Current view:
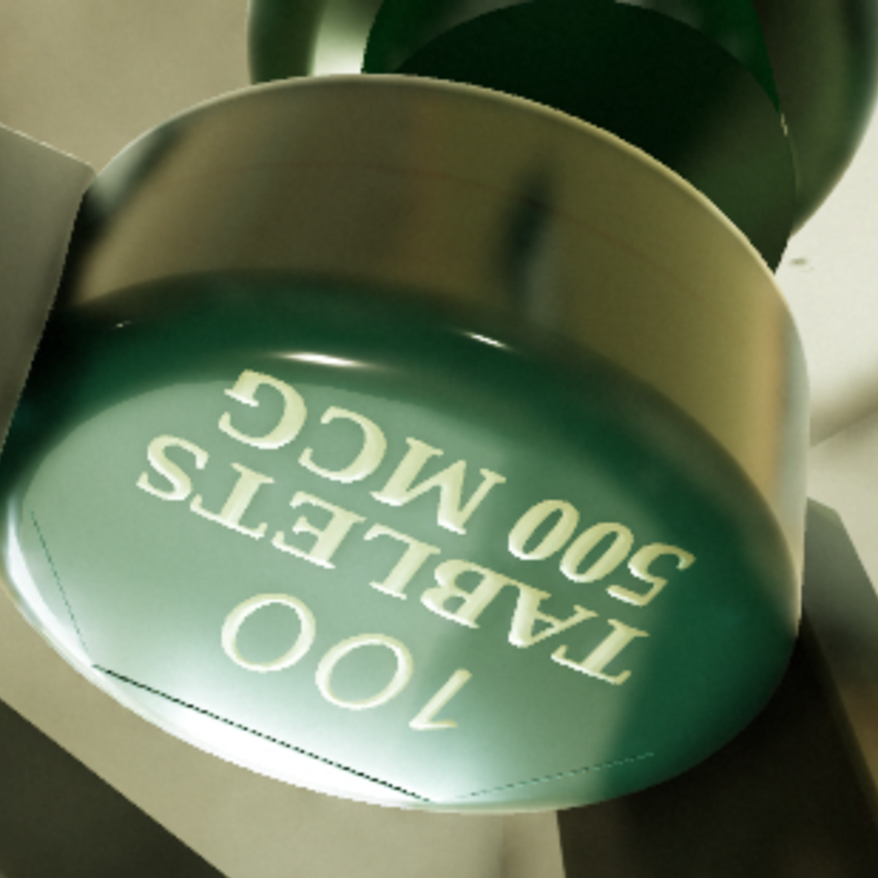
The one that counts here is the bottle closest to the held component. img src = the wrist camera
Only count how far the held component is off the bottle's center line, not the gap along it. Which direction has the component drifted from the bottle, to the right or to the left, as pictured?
It has drifted to the left.
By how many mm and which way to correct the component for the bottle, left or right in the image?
8 mm right
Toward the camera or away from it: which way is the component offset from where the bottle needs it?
Toward
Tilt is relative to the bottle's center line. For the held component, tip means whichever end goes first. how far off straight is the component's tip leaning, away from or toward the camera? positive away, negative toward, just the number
-13°
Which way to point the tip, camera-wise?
Away from the camera.
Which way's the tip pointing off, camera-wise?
Toward the camera.
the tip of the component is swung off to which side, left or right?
right
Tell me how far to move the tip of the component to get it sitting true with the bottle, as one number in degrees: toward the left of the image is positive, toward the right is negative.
8°
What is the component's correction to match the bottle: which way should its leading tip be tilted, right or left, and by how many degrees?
Left, 8 degrees
